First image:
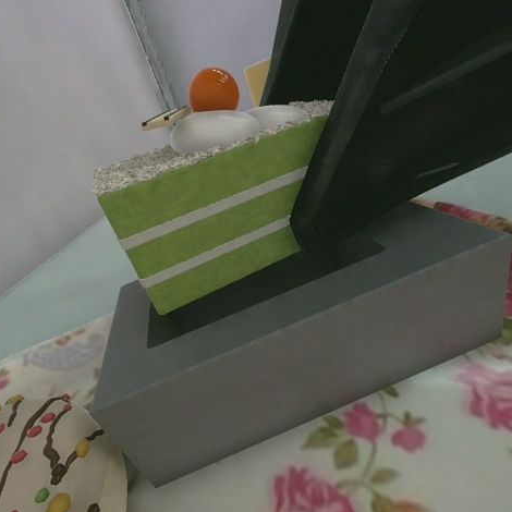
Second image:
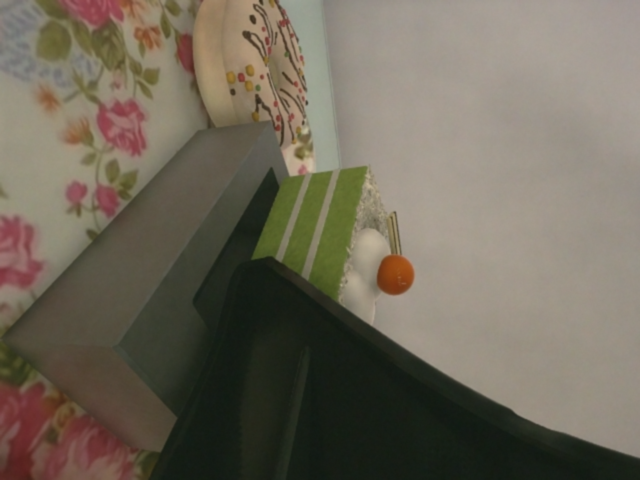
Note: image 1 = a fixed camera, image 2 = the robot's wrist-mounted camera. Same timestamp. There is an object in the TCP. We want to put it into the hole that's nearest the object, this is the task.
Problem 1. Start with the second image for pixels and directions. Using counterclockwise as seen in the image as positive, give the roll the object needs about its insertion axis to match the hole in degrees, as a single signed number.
-10.3
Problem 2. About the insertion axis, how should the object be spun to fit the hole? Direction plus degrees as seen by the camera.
CW 10.3°
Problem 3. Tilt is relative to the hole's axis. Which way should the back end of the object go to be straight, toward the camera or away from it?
Away from the camera, by 5.5°.
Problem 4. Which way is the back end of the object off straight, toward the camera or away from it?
Toward the camera, by 5.5°.
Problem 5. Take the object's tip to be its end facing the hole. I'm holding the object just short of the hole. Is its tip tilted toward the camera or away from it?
Away from the camera.
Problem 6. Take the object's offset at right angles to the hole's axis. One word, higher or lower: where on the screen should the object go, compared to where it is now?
higher
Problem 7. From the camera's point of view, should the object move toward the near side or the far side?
Toward the near side.
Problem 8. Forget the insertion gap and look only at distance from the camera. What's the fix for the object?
Move it toward the camera.
